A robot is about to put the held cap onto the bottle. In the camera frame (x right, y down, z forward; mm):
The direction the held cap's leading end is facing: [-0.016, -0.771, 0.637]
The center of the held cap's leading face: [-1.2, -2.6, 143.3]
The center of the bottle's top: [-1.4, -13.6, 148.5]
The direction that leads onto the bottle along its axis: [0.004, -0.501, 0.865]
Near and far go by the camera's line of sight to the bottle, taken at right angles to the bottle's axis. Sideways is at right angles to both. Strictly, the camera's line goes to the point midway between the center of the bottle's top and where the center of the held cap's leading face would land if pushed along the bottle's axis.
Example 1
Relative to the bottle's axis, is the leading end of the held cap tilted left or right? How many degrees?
left, 1.7°
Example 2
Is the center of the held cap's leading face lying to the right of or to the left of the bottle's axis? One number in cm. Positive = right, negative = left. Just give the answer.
+0.04
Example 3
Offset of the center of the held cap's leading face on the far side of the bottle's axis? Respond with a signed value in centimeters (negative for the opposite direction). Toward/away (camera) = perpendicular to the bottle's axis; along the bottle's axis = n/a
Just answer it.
+0.69
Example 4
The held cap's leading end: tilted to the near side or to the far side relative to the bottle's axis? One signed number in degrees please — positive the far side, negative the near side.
-20.3
